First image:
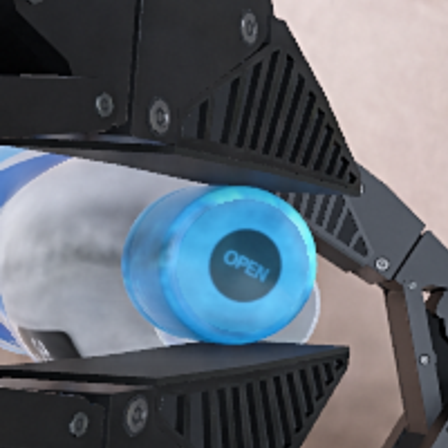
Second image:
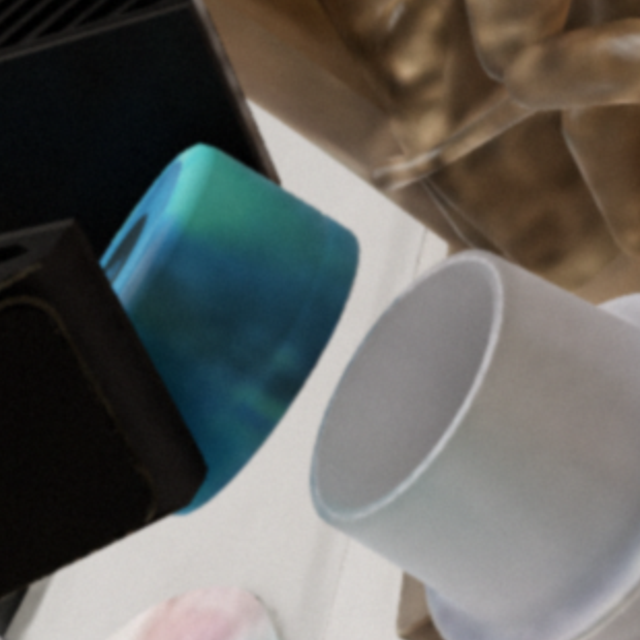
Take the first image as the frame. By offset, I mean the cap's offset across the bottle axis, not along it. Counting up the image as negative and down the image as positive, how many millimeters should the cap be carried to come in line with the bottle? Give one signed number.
+5.5 mm

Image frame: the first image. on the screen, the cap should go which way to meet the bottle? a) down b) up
a

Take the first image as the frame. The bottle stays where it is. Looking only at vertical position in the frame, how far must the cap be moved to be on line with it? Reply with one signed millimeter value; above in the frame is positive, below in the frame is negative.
-5.5 mm

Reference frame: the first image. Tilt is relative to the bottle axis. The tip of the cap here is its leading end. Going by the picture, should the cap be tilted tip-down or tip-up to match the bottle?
tip-up

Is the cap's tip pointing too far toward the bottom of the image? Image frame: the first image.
Yes

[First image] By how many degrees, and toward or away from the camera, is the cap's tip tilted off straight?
3 degrees, away from the camera.

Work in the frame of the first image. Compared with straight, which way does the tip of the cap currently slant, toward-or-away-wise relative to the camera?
Away from the camera

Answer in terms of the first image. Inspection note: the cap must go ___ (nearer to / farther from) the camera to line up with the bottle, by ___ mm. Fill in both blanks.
Farther from, 19.1 mm

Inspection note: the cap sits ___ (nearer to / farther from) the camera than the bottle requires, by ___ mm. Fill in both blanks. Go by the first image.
Nearer to, 19.1 mm

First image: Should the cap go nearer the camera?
No
